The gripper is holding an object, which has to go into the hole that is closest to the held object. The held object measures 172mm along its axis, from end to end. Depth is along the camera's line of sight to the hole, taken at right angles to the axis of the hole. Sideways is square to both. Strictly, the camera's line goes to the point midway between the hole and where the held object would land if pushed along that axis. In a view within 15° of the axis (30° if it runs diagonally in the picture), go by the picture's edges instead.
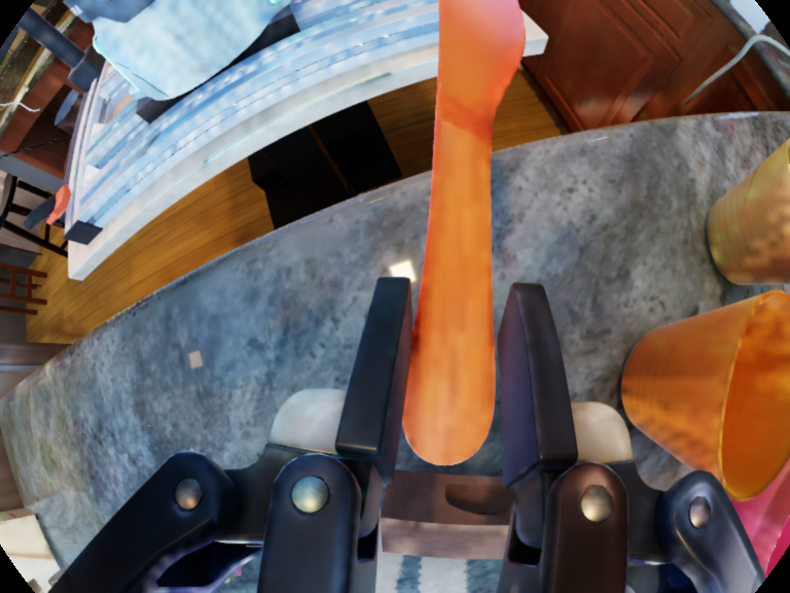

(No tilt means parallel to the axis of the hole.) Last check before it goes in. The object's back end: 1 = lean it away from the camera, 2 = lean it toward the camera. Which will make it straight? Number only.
2

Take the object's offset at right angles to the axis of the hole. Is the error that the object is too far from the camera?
No

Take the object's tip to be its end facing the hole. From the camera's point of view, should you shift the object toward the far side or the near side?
The far side

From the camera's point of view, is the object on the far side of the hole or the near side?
The near side

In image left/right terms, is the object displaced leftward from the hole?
Yes

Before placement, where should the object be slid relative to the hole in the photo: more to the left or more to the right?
It should be slid more to the right.

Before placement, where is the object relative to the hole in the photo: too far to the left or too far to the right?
It's too far to the left.

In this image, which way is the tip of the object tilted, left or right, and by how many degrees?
Right, 3 degrees

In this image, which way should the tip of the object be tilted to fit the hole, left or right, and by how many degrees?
Left, 3 degrees

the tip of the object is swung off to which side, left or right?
right
